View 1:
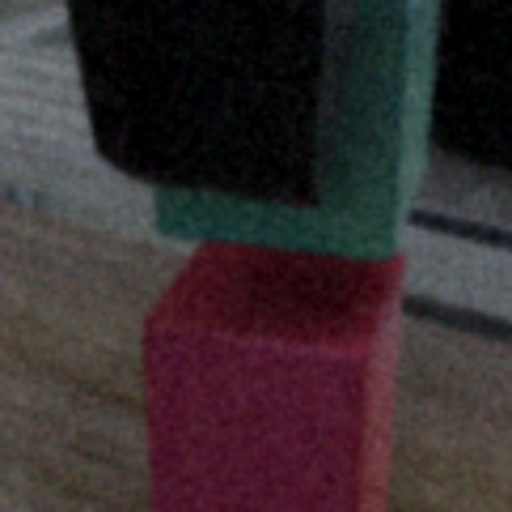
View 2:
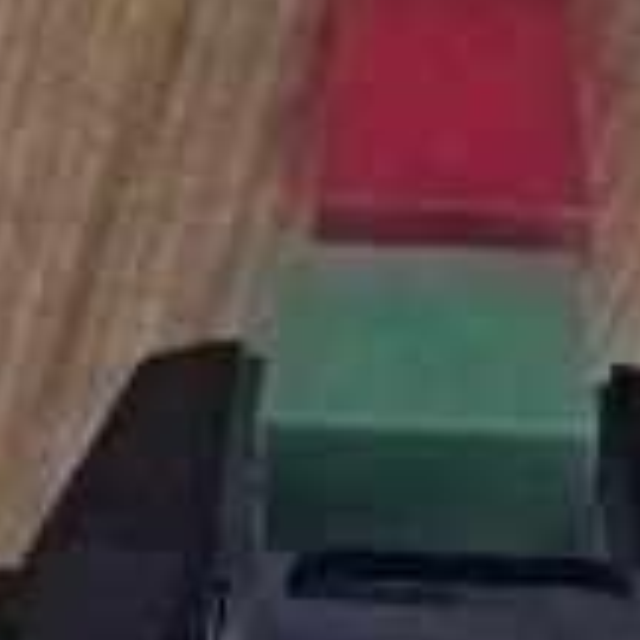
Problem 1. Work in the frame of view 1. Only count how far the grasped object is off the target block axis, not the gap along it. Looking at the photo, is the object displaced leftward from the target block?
No

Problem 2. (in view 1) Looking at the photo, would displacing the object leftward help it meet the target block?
Yes

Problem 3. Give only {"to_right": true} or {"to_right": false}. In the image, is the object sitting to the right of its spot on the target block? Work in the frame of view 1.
{"to_right": true}

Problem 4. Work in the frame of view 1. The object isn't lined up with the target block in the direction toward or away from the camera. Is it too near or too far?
Too far
